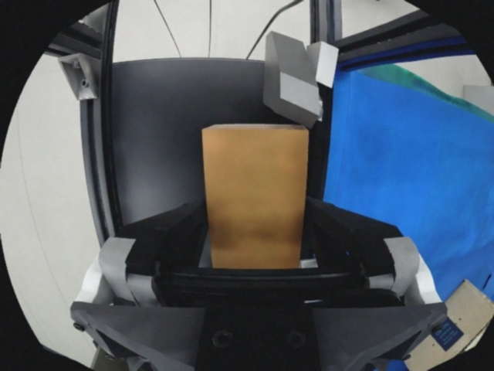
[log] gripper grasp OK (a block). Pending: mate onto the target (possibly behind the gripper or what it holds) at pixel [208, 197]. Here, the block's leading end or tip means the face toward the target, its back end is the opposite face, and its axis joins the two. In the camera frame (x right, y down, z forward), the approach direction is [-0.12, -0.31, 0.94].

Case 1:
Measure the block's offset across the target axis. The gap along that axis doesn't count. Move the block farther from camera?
Yes
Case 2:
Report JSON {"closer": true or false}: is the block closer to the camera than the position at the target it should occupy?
{"closer": true}
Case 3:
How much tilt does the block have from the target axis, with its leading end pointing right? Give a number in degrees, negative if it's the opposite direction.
+9
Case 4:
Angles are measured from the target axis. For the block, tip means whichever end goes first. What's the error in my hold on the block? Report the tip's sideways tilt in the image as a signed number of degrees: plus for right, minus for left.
9°
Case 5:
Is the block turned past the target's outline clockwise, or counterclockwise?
counterclockwise
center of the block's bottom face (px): (258, 195)
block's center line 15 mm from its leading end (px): (259, 203)
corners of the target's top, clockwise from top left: (112, 62), (311, 64), (286, 292), (140, 294)
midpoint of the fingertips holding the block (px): (257, 202)
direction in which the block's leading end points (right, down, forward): [0.03, -0.32, 0.95]
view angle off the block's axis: 21 degrees
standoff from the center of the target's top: 23.1 mm
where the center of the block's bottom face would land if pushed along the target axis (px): (254, 186)
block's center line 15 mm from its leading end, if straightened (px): (262, 203)
